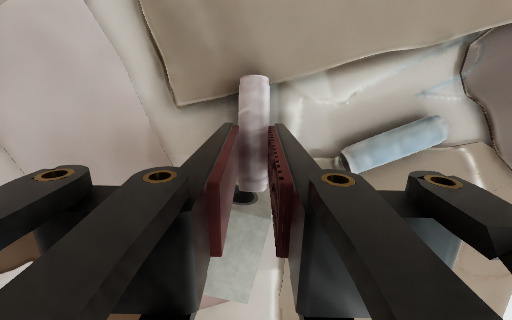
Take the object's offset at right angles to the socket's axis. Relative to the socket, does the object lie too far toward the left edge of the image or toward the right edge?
It lies too far toward the right edge.
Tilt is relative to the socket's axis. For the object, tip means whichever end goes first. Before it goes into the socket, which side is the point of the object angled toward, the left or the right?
It's angled toward the right.
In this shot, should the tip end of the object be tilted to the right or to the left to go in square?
It should be tilted to the left.
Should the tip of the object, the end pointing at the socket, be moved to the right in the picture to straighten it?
No
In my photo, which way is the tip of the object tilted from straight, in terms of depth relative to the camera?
Toward the camera
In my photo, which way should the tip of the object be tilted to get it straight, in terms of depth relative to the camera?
Away from the camera
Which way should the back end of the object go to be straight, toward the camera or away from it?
Toward the camera, by 17.3°.
